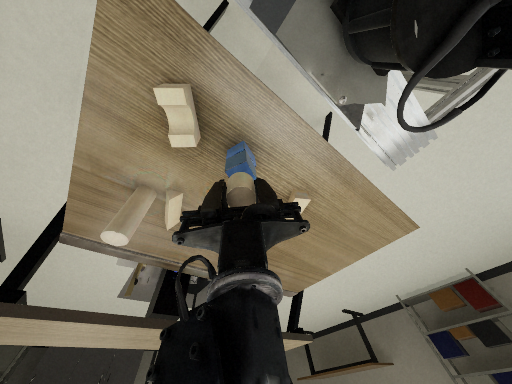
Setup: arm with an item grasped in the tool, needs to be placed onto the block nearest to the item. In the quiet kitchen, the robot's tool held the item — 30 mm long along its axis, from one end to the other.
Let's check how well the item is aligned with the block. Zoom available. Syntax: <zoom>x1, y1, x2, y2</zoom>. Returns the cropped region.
<zoom>180, 130, 280, 230</zoom>
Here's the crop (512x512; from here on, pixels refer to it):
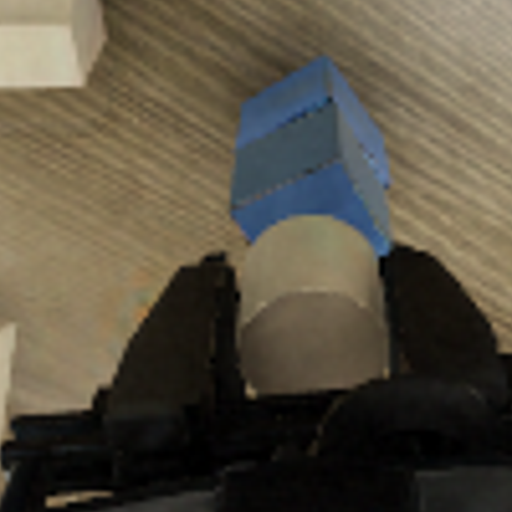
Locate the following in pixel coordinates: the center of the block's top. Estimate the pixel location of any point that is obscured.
(312, 234)
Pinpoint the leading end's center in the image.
(312, 275)
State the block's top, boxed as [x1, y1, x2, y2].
[222, 155, 397, 303]
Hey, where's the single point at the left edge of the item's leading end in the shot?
(243, 276)
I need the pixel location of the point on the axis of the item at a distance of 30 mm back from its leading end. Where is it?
(313, 355)
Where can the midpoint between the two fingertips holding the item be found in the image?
(312, 295)
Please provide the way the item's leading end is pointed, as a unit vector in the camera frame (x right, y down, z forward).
[-0.09, -0.55, 0.83]
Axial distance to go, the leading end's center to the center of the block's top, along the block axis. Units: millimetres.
15.7 mm
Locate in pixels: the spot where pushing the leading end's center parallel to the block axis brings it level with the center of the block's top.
(311, 235)
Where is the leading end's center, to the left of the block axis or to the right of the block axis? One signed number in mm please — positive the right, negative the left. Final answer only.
-0.3
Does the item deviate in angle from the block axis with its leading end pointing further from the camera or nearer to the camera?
Further
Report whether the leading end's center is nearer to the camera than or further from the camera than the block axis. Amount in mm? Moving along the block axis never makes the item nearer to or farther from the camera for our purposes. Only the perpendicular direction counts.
Further, 0.5 mm
